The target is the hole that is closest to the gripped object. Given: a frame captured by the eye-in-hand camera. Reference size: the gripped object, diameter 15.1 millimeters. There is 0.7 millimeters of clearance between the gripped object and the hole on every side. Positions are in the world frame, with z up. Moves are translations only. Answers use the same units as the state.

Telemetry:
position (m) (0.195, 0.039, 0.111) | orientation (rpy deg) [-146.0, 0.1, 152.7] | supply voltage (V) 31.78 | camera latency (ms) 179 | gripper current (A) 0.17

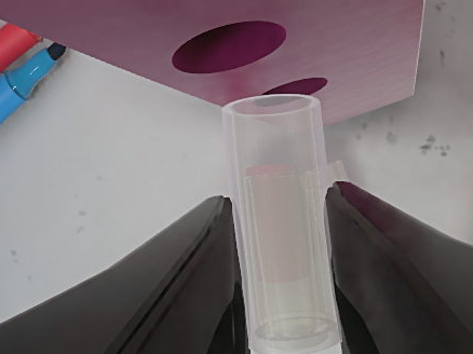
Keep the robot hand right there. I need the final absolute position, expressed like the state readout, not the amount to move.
(0.195, 0.039, 0.111)
